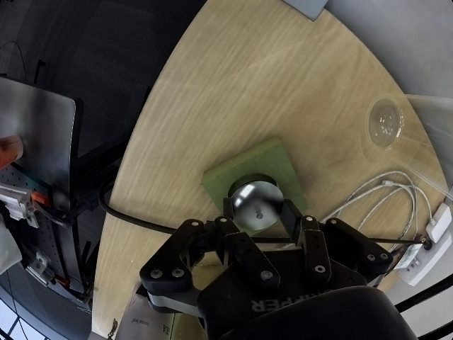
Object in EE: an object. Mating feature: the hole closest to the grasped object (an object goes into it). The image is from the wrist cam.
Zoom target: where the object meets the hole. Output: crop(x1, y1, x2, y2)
crop(220, 150, 330, 260)
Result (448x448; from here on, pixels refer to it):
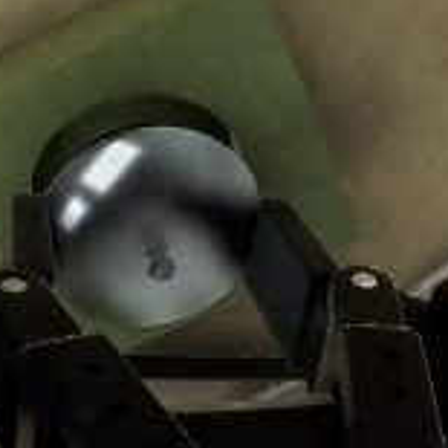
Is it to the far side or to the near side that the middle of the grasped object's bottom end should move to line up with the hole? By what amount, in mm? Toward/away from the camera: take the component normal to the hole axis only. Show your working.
Leading end at [145, 216], hole at [139, 194]
Gap along the axis ≈ 18.3 mm
Pushed straight in, it lands at [135, 178]
Its miss has a component of 16.8 px to the near side
Scale that way ≈ 3.48 px/mm
Offset = 16.8 / 3.48 = 4.8 mm
=> 4.8 mm to the far side
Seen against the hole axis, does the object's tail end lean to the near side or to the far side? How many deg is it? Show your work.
Leading end at [145, 216]
20 mm back along its center line: [160, 264]
If it were straight, that would be at [159, 266]
The difference has a component of 1.7 px to the near side
At about 3.92 px/mm, that's 1.7 / 3.92 = 0.4 mm
Its tail end leans asin(0.4 / 20) = 1° that way, so its leading end points to the far side
=> 1 deg to the near side
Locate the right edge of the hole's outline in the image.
[244, 164]
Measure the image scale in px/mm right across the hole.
4.0
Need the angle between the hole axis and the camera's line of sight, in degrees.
31
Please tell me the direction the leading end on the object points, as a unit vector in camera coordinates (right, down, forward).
[-0.02, -0.34, 0.94]
